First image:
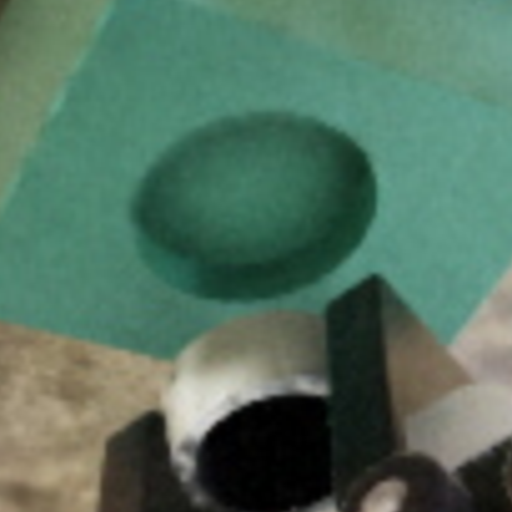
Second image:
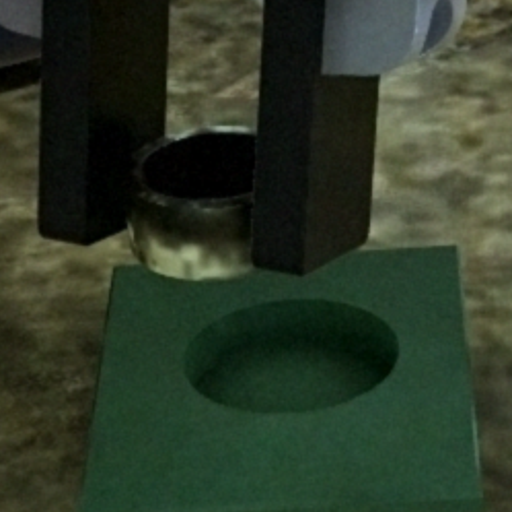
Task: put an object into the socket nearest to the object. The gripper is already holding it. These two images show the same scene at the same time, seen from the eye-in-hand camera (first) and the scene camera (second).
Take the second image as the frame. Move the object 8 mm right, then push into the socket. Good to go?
Yes. It's already straight, so go ahead.
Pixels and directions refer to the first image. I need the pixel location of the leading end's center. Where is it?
[267, 384]
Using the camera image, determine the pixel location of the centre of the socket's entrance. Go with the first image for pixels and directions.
[254, 211]
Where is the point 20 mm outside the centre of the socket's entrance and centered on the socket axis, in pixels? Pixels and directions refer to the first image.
[282, 332]
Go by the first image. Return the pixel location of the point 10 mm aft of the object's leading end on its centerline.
[281, 450]
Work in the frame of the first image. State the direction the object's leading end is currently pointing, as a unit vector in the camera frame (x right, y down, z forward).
[-0.17, -0.66, 0.73]
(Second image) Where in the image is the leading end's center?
[219, 238]
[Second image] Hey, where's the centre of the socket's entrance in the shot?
[291, 354]
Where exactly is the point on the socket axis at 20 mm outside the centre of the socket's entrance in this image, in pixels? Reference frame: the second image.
[279, 226]
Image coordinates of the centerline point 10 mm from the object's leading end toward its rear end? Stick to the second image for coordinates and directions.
[213, 170]
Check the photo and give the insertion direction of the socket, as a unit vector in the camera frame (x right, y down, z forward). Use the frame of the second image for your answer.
[0.07, 0.86, 0.50]
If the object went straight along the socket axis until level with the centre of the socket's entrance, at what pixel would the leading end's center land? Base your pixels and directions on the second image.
[232, 366]
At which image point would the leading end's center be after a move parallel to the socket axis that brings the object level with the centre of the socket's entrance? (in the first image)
[241, 262]
